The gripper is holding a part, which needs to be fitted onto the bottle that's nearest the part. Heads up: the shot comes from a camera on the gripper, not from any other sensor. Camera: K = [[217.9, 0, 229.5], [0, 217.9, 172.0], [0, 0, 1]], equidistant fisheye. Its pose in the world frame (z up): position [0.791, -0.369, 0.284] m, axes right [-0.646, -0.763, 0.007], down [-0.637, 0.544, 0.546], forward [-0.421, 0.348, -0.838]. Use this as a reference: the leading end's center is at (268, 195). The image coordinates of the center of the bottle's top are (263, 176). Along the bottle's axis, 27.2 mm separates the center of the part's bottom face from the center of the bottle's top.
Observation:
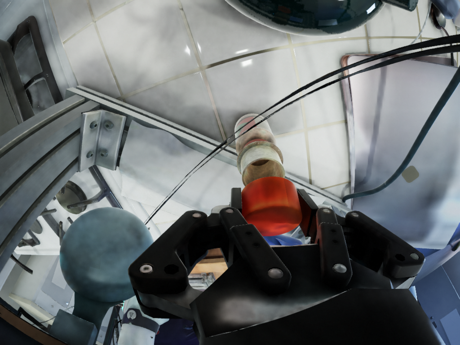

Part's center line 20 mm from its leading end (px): (271, 217)
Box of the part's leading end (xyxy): [240, 176, 296, 210]
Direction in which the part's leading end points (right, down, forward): [0.01, -0.73, 0.68]
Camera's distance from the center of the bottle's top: 18.9 cm
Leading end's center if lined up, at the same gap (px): (268, 196)
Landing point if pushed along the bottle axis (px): (263, 175)
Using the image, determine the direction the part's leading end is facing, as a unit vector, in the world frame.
[0.18, -0.17, -0.97]
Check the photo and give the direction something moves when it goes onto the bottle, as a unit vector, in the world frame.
[0.00, 0.00, -1.00]
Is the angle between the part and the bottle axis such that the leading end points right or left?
Right
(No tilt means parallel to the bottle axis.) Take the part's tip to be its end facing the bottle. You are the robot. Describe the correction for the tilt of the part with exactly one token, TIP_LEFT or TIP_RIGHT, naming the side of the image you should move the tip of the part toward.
TIP_LEFT
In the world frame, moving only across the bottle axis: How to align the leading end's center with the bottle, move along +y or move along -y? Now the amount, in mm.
+y, 1.2 mm
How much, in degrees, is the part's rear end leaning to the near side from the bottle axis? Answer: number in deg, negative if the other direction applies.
-13
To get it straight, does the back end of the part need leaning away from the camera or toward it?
Toward the camera
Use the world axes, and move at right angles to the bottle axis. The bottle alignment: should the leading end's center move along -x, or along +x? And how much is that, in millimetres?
-x, 1.4 mm
